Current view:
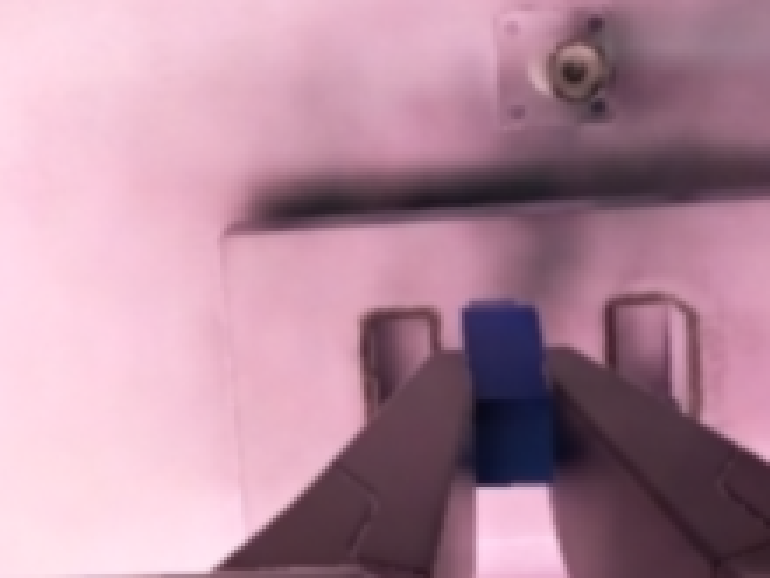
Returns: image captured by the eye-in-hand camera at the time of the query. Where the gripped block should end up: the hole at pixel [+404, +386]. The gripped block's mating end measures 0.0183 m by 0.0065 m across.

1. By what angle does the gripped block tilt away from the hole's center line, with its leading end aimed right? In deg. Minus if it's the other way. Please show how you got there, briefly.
Leading end at (493, 365)
20 mm back along its center line: (507, 420)
If it were straight, that would be at (513, 426)
The difference has a component of 4.3 px left
At about 8.69 px/mm, that's 4.3 / 8.69 = 0.5 mm
Its rear end leans asin(0.5 / 20) = 1° that way, so its leading end points right
So: +1

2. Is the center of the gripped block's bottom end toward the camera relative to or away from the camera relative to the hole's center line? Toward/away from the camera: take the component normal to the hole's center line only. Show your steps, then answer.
Leading end at (493, 365), hole at (404, 386)
Gap along the axis ≈ 7.4 mm
Pushed straight in, it lands at (487, 347)
Its miss has a component of 24.5 px toward the camera
Scale that way ≈ 6.61 px/mm
Offset = 24.5 / 6.61 = 3.7 mm
So: Toward

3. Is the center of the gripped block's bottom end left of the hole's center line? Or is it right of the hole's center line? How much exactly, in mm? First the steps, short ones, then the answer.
Leading end at (493, 365), hole at (404, 386)
Gap along the axis ≈ 7.4 mm
Pushed straight in, it lands at (487, 347)
Its miss has a component of 88.8 px right
Scale that way ≈ 6.85 px/mm
Offset = 88.8 / 6.85 = 13.0 mm
So: Right, 13.0 mm
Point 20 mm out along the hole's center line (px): (406, 447)
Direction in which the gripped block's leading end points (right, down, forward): [0.00, -0.07, 1.00]
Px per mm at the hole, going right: 6.8
